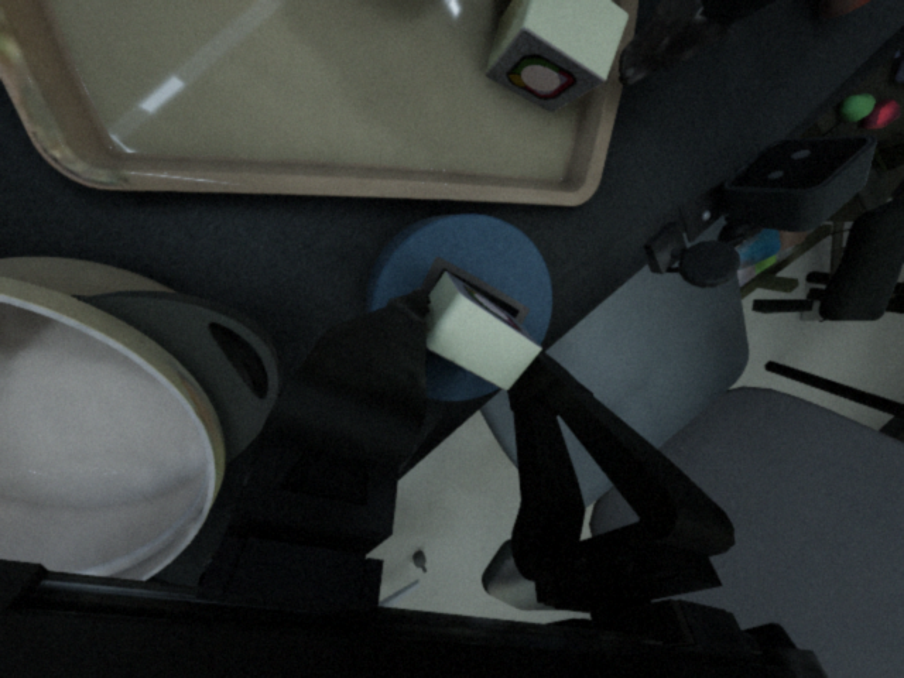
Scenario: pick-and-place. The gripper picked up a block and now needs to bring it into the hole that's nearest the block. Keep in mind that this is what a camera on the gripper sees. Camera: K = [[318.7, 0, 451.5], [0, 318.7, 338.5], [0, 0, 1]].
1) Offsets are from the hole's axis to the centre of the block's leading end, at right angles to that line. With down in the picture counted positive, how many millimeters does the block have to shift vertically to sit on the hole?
2.8 mm
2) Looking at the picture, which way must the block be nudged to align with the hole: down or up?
Down
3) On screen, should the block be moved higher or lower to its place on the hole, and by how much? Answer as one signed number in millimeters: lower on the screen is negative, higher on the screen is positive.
-2.8 mm
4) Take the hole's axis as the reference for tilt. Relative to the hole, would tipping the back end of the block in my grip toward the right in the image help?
Yes
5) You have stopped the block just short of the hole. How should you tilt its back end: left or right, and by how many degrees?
Right, 9°
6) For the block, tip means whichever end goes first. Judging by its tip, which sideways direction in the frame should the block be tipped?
Left
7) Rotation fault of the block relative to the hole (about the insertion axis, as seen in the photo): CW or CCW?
CW
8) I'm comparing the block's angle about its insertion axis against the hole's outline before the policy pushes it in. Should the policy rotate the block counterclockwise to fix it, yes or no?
Yes.
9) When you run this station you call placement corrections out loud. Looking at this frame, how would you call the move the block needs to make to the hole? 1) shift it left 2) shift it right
2
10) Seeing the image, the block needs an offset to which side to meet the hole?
The right
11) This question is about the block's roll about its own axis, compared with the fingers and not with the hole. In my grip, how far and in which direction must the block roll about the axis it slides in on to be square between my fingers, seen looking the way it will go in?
7° counterclockwise
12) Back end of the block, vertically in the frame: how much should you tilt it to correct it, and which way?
3°, up
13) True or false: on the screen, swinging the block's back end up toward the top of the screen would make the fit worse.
False
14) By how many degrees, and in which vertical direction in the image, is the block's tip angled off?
3° up
